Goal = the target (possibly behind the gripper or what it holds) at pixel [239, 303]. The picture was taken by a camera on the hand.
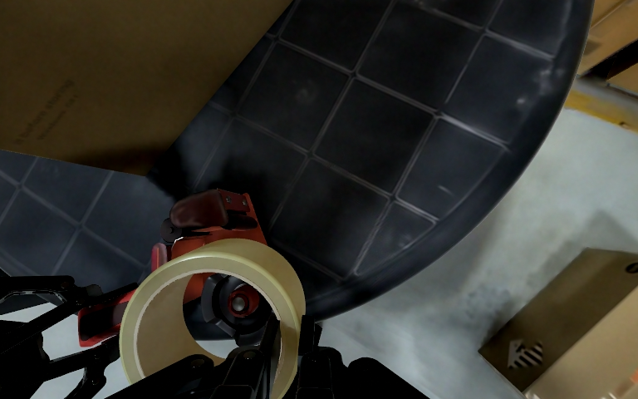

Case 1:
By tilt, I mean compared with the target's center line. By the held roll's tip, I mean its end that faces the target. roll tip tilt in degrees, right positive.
-7
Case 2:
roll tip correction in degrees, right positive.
7
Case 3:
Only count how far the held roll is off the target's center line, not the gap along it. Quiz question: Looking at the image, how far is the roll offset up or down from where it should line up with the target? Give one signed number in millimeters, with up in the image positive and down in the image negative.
+7.6 mm
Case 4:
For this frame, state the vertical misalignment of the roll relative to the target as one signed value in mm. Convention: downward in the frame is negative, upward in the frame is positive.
+7.6 mm
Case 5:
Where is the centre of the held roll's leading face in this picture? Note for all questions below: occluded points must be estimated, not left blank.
x=236, y=306
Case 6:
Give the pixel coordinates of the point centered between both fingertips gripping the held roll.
x=291, y=333
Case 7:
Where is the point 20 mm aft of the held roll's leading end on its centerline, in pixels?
x=227, y=319
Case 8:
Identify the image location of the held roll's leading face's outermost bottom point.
x=236, y=374
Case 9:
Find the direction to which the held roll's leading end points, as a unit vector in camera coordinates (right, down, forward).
[-0.01, -0.01, 1.00]
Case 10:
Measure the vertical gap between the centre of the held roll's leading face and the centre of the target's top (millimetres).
31.7
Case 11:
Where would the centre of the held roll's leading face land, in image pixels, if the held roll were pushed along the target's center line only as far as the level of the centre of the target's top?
x=252, y=294
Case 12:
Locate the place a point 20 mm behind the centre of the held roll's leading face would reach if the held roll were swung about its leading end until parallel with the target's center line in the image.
x=223, y=316
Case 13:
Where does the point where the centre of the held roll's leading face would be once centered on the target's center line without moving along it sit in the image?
x=221, y=316
